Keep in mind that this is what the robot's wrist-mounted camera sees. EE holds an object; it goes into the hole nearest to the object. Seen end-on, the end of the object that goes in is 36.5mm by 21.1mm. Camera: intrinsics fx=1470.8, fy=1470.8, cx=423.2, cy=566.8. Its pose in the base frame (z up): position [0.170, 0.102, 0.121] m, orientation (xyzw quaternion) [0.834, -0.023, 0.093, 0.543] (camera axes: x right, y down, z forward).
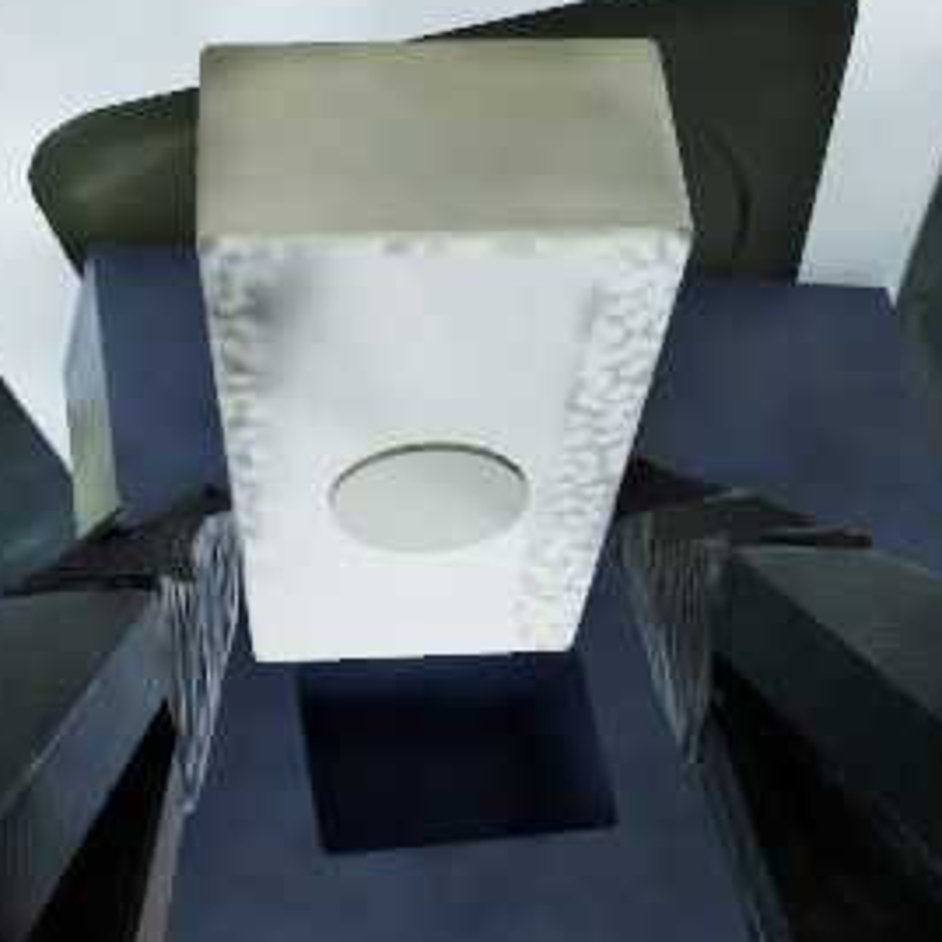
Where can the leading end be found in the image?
(409, 578)
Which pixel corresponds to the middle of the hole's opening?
(458, 744)
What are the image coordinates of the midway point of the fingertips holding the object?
(420, 499)
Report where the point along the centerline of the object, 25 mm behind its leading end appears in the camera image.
(417, 463)
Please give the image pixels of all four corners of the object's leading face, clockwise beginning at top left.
(252, 506), (553, 496), (572, 652), (254, 665)
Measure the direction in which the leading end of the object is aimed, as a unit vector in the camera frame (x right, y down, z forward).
[-0.04, 0.48, 0.88]
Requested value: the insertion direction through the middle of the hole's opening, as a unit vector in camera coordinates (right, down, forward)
[-0.32, 0.43, 0.84]
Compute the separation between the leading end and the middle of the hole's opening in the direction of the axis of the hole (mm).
24.6
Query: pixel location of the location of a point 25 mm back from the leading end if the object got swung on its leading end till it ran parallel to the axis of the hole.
(484, 475)
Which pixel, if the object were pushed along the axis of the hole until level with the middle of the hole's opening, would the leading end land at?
(351, 657)
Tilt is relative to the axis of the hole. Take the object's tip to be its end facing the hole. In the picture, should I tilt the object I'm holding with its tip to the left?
Yes
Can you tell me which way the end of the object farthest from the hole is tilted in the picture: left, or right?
Left
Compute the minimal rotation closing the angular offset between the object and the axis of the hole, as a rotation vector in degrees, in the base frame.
[4, -1, -16]
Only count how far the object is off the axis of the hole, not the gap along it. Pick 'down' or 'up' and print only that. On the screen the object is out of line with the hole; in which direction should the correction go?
down
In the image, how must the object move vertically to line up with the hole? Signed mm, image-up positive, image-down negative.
-10.4 mm
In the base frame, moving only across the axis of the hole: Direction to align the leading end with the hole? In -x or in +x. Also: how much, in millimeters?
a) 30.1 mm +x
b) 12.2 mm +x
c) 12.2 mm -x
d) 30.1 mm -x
b
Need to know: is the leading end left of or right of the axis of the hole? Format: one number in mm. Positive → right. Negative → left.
-14.9
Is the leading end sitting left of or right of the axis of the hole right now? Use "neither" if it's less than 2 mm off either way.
Left
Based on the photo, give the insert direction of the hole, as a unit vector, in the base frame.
[-0.26, -0.96, 0.00]
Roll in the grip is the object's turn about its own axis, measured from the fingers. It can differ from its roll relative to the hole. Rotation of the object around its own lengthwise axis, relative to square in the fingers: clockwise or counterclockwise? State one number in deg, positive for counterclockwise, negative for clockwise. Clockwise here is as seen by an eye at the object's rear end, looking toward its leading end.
+1
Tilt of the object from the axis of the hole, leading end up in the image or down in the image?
Down
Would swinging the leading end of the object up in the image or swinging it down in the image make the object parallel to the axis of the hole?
Up
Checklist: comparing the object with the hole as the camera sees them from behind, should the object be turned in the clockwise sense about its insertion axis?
No
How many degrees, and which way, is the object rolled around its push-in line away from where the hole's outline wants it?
7° clockwise.
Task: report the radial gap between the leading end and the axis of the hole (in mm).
18.2
